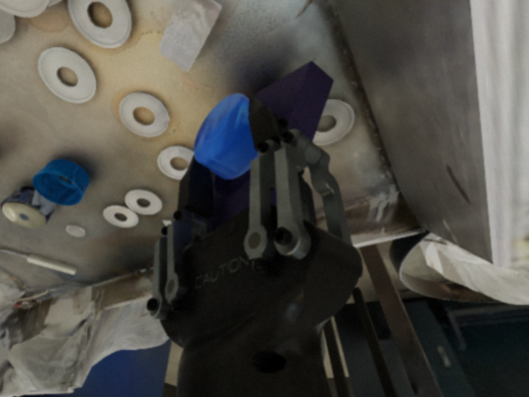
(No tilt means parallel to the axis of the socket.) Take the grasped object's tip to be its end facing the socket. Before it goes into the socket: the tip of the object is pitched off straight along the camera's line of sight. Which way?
Away from the lens
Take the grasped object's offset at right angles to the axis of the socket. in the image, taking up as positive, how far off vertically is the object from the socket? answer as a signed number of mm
+12 mm
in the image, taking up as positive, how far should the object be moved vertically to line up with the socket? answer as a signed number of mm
-12 mm
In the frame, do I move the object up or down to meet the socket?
down
